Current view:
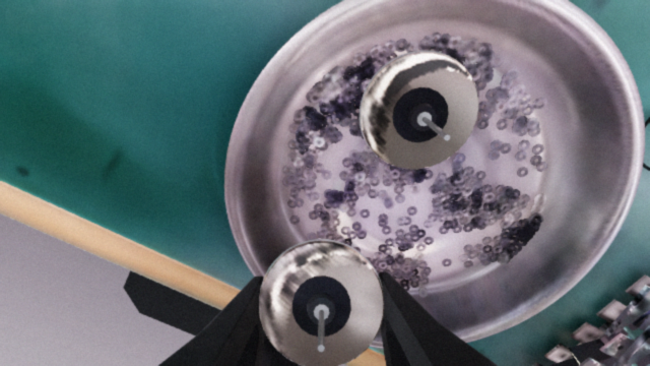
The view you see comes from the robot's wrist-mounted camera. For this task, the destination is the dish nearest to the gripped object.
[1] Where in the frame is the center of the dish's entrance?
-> (425, 209)
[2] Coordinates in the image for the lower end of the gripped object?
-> (321, 300)
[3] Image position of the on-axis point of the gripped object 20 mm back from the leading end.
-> (321, 326)
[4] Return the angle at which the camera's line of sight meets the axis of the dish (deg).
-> 32
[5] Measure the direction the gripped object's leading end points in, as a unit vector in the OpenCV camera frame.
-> [-0.01, 0.04, 1.00]
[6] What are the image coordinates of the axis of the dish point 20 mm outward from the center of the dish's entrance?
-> (445, 244)
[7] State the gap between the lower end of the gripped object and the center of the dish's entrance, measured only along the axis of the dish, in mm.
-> 15
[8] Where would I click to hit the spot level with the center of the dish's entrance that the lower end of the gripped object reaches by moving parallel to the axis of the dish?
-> (323, 269)
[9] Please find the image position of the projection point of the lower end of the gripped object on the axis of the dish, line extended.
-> (439, 235)
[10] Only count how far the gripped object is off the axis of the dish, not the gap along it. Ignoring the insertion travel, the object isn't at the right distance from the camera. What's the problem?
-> It's too far from the camera.
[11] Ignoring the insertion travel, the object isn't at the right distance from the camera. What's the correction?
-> Bring it closer to the camera.
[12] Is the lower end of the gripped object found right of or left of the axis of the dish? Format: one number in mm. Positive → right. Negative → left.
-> -39
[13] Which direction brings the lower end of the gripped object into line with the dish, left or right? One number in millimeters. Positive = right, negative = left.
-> +39
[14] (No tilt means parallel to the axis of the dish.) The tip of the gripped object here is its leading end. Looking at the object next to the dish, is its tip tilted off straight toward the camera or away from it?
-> Its tip is tilted off away from the camera.
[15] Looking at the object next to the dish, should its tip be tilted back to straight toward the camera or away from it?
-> Its tip should be tilted back toward the camera.
